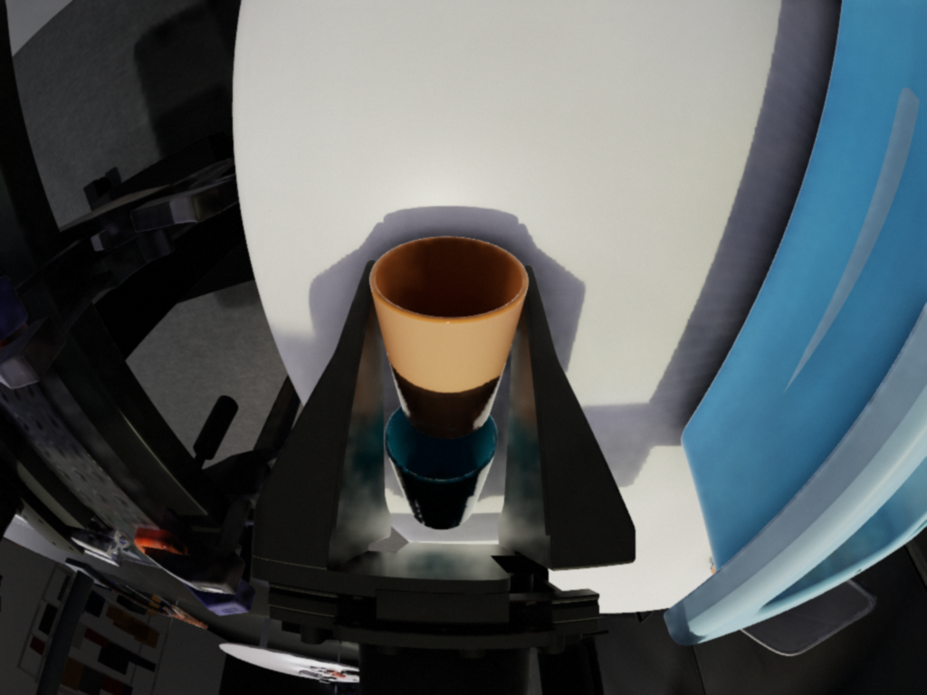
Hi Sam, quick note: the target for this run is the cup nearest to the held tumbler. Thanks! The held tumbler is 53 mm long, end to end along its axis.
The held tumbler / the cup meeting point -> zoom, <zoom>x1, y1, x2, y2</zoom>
<zoom>250, 200, 630, 580</zoom>
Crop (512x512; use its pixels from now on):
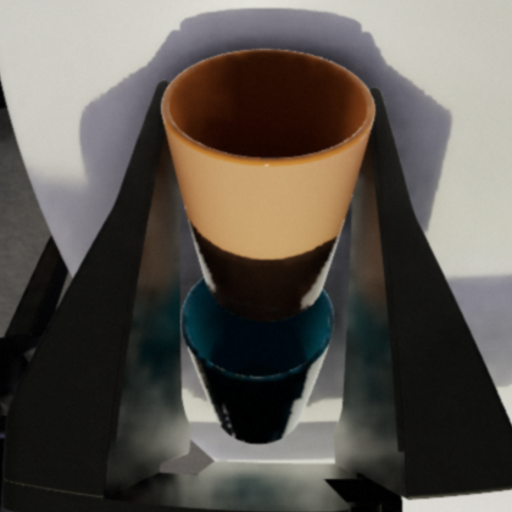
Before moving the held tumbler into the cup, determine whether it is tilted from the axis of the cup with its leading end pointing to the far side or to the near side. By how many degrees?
far side, 1.3°
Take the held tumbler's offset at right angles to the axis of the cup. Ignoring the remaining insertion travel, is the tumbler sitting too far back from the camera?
Yes.
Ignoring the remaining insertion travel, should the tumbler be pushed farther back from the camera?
No.
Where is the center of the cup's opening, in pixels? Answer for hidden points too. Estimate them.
(257, 314)
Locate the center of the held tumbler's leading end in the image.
(265, 275)
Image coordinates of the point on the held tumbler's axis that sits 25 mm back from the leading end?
(266, 203)
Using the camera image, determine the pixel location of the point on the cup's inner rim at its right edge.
(329, 314)
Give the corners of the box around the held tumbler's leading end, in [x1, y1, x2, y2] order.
[205, 232, 324, 324]
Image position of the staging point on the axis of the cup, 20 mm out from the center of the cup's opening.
(257, 264)
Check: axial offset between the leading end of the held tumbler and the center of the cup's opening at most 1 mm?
no
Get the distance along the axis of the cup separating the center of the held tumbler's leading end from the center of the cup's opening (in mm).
11.6 mm
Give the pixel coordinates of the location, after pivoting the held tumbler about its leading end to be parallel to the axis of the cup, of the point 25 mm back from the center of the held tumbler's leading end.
(266, 201)
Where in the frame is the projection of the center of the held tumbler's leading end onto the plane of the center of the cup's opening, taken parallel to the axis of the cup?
(264, 303)
